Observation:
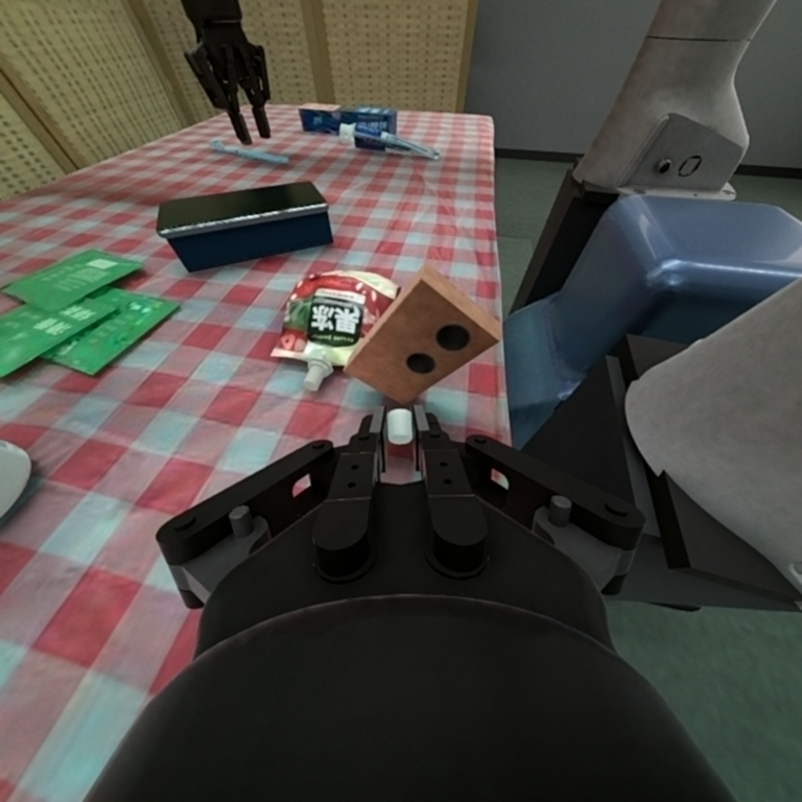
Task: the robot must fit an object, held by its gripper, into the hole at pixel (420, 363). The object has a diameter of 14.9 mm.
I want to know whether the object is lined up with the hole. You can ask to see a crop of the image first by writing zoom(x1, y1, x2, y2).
zoom(330, 320, 460, 450)
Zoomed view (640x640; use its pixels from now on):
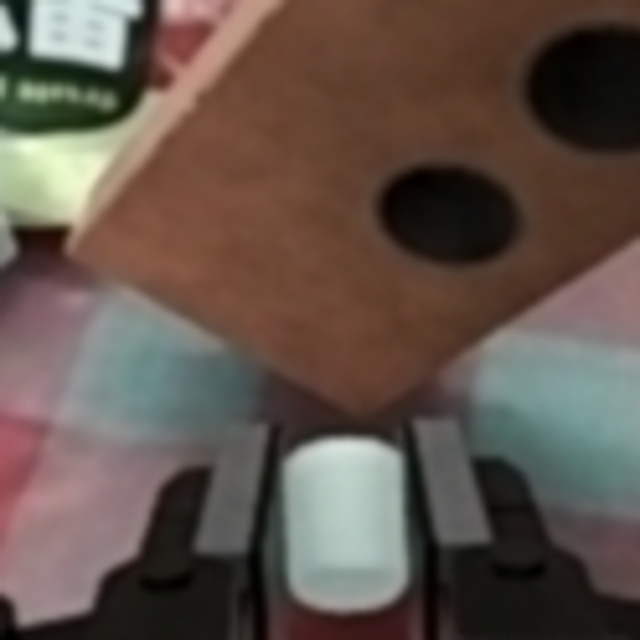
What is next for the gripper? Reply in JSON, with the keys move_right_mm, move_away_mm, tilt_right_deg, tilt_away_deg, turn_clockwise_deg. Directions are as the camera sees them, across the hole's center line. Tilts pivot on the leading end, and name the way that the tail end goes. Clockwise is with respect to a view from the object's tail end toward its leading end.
{"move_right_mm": 5.0, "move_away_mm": -23.6, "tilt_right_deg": -13, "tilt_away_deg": -2, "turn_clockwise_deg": 0}
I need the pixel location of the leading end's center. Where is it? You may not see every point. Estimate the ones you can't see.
(345, 468)
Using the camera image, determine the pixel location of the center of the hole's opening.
(447, 217)
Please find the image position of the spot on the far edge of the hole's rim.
(436, 261)
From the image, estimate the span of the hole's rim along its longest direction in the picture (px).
138
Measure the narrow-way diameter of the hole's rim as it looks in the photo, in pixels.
94
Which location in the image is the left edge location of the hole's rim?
(380, 202)
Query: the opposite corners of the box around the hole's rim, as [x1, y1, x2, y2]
[380, 167, 516, 263]
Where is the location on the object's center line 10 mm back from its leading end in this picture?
(346, 543)
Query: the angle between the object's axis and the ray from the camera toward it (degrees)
61.8
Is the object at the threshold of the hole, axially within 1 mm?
No
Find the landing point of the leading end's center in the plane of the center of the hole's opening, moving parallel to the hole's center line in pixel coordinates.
(379, 328)
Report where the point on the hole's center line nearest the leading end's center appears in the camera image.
(414, 367)
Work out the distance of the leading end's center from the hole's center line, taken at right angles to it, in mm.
24
